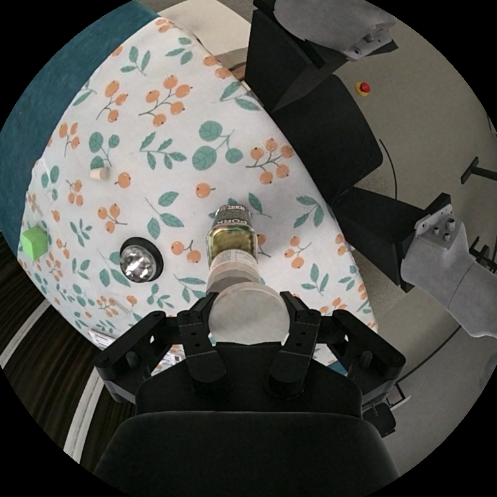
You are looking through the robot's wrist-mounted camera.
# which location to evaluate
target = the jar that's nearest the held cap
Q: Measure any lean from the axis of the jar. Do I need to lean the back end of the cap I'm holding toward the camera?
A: No.
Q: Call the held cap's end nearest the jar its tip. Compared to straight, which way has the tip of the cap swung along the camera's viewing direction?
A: Away from the camera
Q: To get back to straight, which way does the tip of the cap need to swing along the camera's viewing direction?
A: Toward the camera
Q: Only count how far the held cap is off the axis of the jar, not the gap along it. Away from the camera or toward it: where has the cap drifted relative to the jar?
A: Toward it
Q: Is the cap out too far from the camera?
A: No
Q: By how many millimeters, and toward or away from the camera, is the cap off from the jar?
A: 2.2 mm toward the camera.
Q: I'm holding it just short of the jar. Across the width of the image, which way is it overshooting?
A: To the right.
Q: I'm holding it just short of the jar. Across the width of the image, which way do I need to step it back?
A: To the left.
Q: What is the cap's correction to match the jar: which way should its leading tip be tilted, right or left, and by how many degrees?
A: Left, 4 degrees
